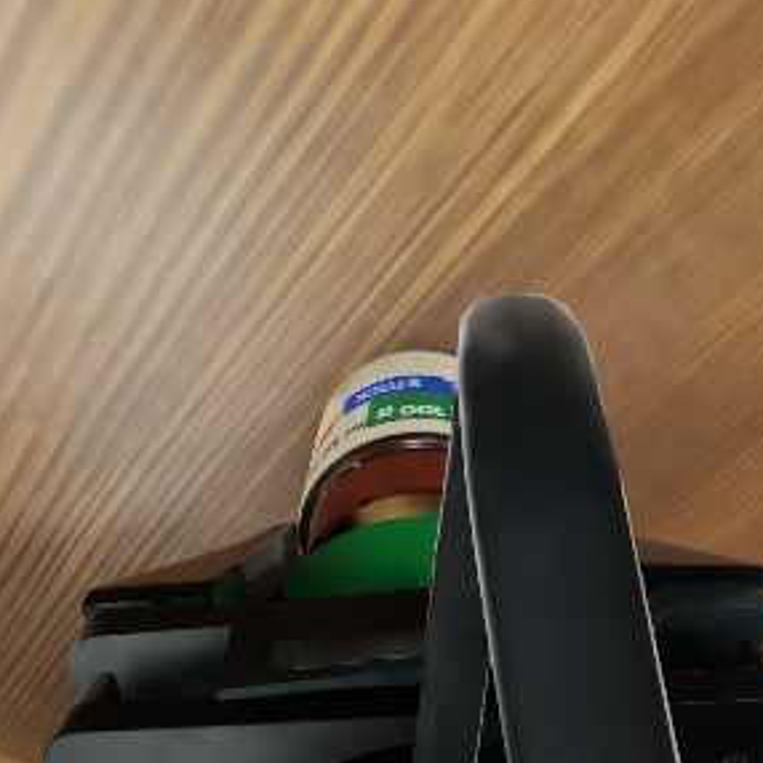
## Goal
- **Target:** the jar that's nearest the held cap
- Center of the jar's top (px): [421, 588]
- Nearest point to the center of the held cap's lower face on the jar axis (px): [421, 613]
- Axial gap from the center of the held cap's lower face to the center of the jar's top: 10 mm
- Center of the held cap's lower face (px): [425, 611]
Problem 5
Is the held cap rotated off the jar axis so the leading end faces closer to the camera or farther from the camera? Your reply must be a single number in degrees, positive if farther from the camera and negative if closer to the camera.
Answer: -13
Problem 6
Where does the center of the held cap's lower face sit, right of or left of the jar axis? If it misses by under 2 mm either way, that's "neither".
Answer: neither
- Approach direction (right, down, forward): [-0.01, -0.54, 0.84]
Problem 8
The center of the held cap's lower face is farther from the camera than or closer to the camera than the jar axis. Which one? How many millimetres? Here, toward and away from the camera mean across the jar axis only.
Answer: 1 mm closer
